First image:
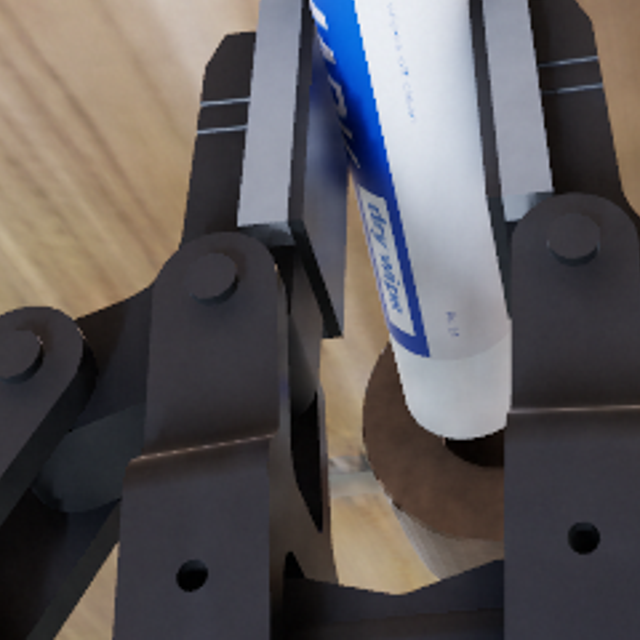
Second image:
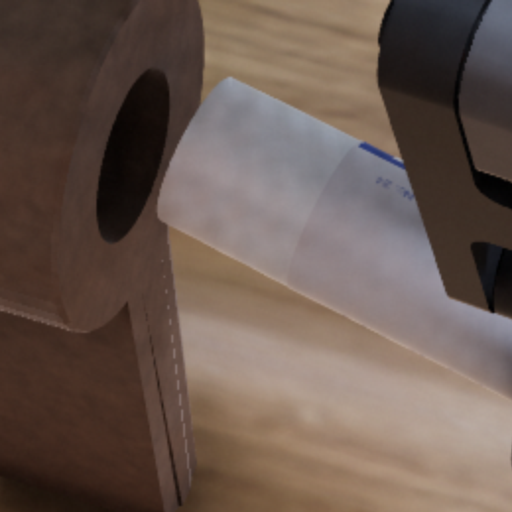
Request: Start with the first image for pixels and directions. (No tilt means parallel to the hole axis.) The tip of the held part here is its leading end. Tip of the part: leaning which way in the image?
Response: Left
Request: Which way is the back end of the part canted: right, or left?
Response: It's canted right.
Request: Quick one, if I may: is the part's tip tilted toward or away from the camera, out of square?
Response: Toward
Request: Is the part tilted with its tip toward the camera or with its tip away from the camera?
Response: It's tilted 9.9° with its tip toward the camera.
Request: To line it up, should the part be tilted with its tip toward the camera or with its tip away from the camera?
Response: Tilt it 9.9° with its tip away from the camera.
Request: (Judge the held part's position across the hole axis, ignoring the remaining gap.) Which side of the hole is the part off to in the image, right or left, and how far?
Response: Left, 4 mm
